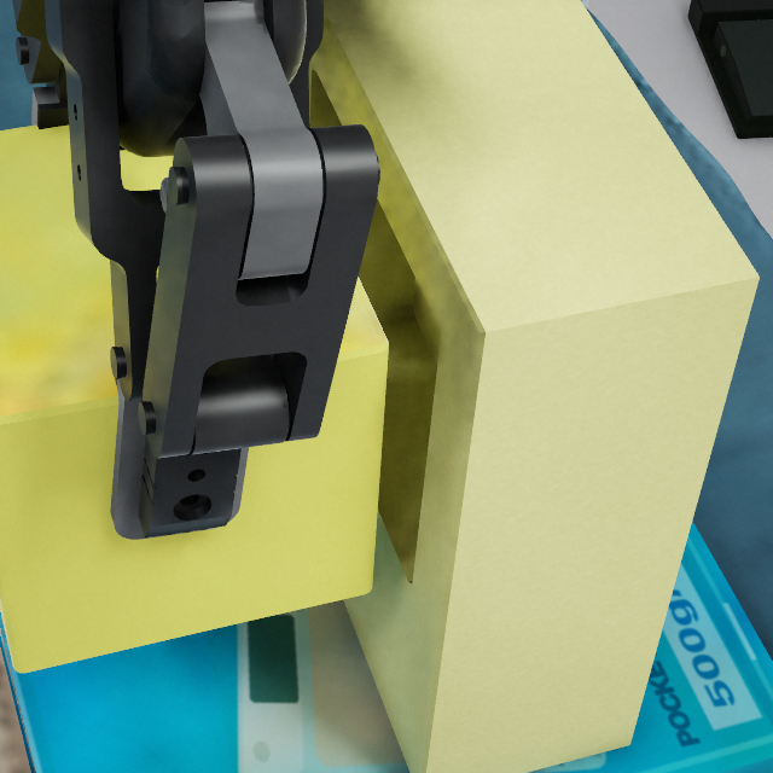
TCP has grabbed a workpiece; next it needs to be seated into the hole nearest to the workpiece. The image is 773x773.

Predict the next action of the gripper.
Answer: It's lined up and straight, so slide it straight in.

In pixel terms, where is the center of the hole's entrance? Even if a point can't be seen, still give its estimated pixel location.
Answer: (362, 329)

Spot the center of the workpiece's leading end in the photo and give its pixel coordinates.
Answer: (327, 338)

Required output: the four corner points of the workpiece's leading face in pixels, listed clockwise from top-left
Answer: (273, 78), (392, 341), (380, 594), (277, 335)

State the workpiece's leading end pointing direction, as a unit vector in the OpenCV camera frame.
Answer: [0.95, -0.21, 0.23]

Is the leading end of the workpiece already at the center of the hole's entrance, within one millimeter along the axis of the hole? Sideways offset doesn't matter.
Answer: no

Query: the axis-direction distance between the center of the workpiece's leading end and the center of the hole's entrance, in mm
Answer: 7.1 mm

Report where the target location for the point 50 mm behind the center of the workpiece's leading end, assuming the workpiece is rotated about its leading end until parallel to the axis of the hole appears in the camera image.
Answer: (68, 390)

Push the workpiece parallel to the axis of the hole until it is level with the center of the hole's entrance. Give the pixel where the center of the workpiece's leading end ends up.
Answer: (362, 331)
